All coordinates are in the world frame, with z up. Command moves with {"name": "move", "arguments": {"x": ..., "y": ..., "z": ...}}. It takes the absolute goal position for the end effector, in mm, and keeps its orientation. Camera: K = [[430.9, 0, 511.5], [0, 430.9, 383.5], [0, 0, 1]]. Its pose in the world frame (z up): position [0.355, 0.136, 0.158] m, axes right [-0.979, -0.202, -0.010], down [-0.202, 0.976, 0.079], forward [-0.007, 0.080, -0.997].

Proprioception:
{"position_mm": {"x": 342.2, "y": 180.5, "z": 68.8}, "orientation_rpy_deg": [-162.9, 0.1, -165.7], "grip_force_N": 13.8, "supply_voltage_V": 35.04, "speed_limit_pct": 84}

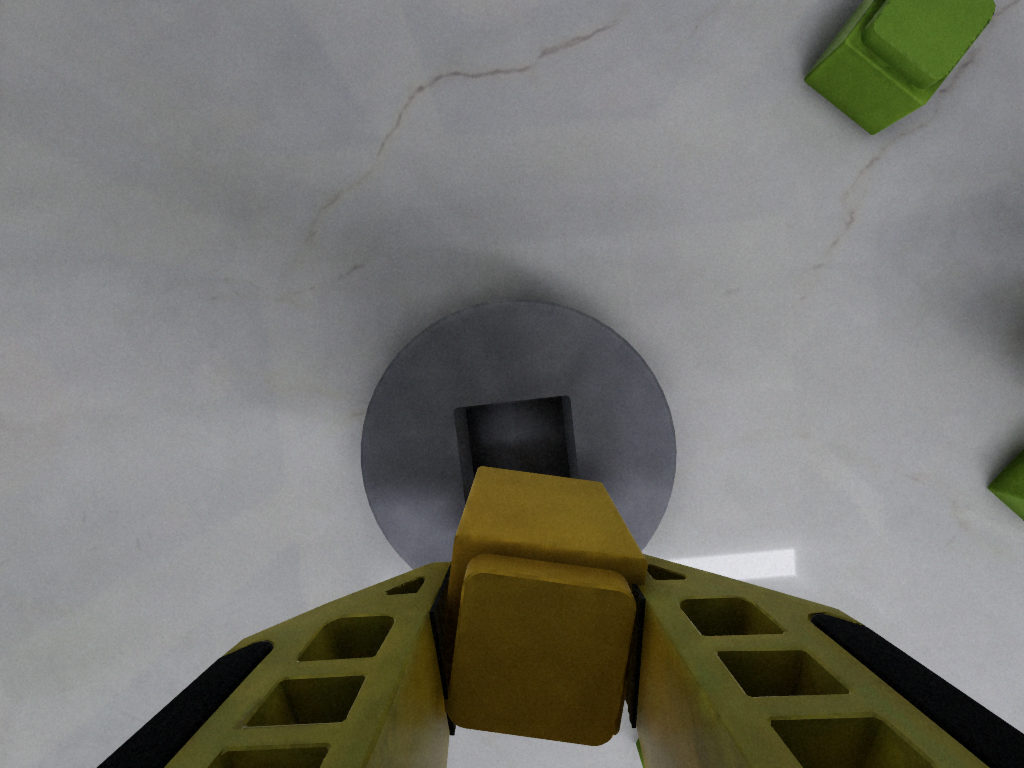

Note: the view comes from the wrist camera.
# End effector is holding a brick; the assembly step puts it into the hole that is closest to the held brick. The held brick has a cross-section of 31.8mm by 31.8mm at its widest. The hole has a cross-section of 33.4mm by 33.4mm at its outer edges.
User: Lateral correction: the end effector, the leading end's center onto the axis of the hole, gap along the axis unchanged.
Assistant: {"name": "move", "arguments": {"x": 348.8, "y": 166.2, "z": 68.8}}
